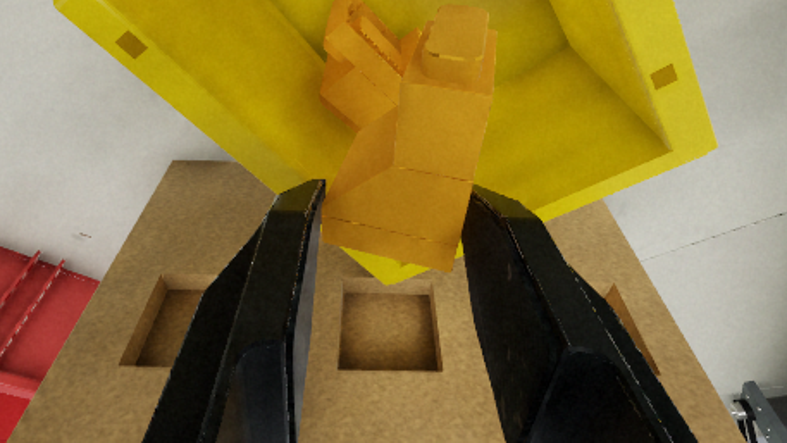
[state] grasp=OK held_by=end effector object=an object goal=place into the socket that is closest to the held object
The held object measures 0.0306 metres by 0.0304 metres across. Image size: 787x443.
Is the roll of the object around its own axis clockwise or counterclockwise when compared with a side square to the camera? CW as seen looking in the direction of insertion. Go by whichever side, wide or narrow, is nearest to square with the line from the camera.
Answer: Clockwise
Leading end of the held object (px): (398, 210)
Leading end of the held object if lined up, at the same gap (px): (398, 184)
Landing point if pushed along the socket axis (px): (388, 346)
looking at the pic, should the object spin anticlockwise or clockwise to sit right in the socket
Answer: anticlockwise
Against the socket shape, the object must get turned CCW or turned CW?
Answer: CCW
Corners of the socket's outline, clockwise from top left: (342, 276), (432, 278), (443, 371), (335, 369)
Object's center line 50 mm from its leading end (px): (417, 24)
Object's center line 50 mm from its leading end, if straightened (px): (412, 24)
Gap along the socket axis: 69.2 mm
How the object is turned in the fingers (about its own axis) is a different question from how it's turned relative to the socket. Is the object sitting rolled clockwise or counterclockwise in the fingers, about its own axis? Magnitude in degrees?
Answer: Clockwise, 16°
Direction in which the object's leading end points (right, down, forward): [-0.03, 0.81, 0.59]
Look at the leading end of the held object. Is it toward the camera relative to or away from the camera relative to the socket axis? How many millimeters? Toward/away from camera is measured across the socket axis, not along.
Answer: Toward, 9.8 mm
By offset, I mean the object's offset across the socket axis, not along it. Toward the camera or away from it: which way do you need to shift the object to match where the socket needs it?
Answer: Away
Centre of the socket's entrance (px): (388, 319)
